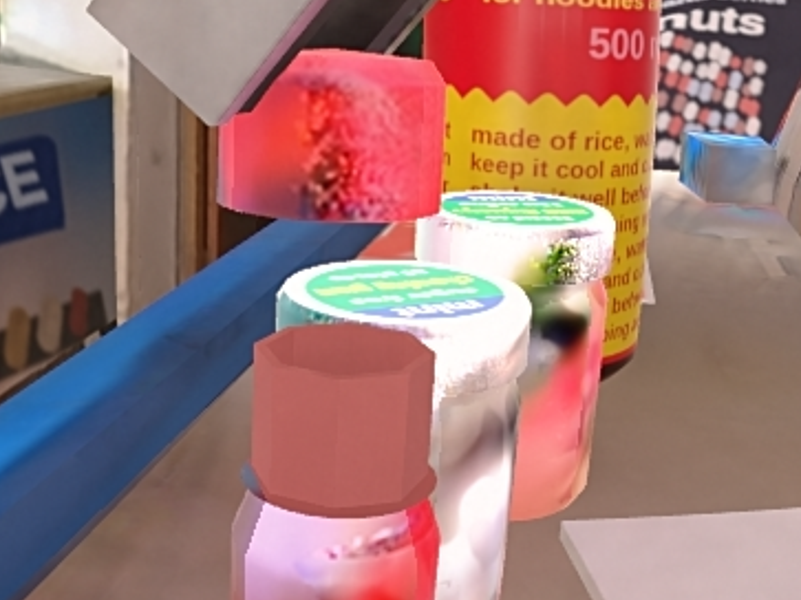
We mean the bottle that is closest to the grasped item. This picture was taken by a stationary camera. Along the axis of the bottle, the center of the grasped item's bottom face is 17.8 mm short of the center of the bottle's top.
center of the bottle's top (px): [344, 348]
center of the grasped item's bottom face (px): [328, 207]
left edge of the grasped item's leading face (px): [217, 202]
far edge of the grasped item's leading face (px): [329, 193]
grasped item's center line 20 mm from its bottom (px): [334, 52]
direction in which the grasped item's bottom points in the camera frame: [-0.02, 0.98, 0.18]
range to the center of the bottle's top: 14.5 cm
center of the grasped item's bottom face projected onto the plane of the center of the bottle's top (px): [325, 338]
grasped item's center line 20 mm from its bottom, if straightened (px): [331, 52]
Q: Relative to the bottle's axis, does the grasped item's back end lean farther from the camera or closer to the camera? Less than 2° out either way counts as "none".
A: farther
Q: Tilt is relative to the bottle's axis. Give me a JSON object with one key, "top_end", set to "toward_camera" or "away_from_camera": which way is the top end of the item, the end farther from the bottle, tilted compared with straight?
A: {"top_end": "away_from_camera"}
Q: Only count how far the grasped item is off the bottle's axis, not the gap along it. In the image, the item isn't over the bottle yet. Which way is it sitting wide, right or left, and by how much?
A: Left, 2.6 mm
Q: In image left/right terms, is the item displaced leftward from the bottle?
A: Yes
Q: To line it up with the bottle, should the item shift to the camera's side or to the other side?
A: the camera's side
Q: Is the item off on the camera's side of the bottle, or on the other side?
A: the other side
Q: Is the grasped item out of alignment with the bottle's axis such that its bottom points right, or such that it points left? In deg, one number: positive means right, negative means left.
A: -1
